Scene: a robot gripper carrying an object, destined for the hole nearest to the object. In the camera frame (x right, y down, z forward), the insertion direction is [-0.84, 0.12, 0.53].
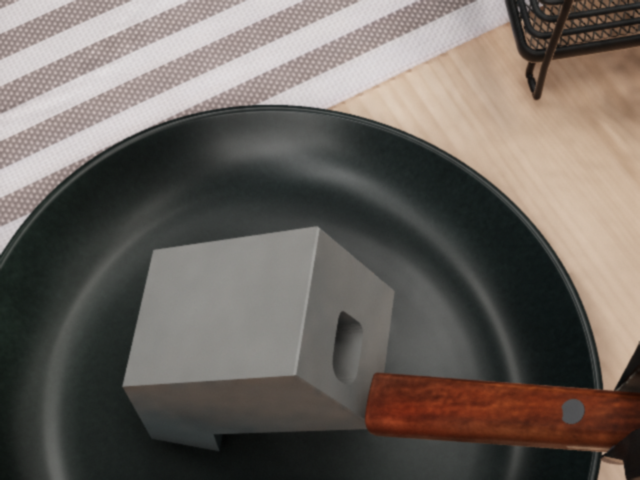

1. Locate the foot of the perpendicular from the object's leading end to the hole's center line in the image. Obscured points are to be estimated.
(363, 348)
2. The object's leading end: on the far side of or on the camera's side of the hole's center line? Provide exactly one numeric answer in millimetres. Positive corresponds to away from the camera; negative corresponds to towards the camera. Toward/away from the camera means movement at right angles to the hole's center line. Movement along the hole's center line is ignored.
4.1
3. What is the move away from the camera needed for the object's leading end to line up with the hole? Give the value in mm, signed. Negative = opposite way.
-4.1
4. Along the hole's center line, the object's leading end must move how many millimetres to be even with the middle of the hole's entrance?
5.2 mm
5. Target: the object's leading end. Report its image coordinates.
(374, 404)
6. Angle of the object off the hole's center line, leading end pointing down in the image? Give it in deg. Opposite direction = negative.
-6
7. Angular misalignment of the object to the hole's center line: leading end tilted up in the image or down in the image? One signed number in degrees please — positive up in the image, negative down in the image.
6
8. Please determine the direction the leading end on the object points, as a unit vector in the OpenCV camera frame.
[-0.81, 0.02, 0.58]
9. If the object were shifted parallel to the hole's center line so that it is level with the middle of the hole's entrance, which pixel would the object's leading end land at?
(358, 405)
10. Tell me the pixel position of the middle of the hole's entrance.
(347, 349)
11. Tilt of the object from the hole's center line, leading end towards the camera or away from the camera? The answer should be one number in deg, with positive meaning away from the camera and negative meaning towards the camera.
3
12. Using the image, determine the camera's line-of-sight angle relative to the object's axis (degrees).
57°
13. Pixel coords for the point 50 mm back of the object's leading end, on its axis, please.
(538, 416)
